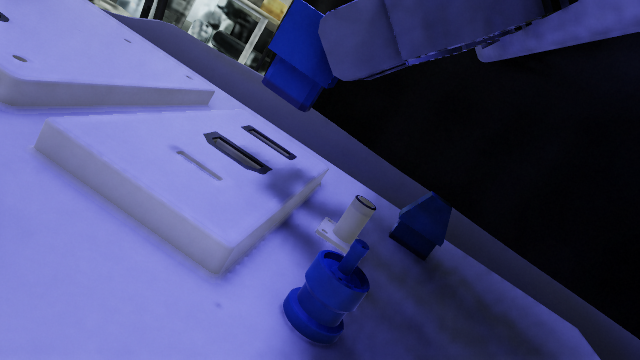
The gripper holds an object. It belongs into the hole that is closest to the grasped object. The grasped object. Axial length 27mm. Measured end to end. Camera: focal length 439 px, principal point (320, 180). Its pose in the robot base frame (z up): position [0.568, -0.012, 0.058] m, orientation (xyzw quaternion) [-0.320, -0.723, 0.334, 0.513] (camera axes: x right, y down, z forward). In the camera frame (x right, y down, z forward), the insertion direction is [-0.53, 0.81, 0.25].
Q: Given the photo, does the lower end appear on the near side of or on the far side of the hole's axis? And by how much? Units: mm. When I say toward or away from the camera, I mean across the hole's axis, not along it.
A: near side, 1.5 mm
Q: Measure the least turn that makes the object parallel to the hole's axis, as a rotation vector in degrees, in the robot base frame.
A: [2, -4, 0]
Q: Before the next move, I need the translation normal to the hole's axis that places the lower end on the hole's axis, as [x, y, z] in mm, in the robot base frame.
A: [0.1, -4.6, 0.0]
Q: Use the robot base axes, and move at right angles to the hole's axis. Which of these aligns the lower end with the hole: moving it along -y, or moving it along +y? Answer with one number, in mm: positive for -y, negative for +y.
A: 4.6
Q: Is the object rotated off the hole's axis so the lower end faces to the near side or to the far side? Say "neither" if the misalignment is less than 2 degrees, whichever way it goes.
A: far side
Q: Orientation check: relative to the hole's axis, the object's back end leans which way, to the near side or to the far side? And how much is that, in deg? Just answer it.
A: near side, 4 degrees
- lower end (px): (284, 97)
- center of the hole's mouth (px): (236, 152)
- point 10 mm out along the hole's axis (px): (251, 127)
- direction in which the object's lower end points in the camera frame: [-0.54, 0.78, 0.32]
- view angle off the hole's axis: 73 degrees
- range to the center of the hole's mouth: 14.7 cm
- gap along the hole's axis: 24.2 mm
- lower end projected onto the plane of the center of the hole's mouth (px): (247, 160)
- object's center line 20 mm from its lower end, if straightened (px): (318, 40)
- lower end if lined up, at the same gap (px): (273, 89)
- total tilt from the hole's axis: 5 degrees
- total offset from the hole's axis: 4.6 mm
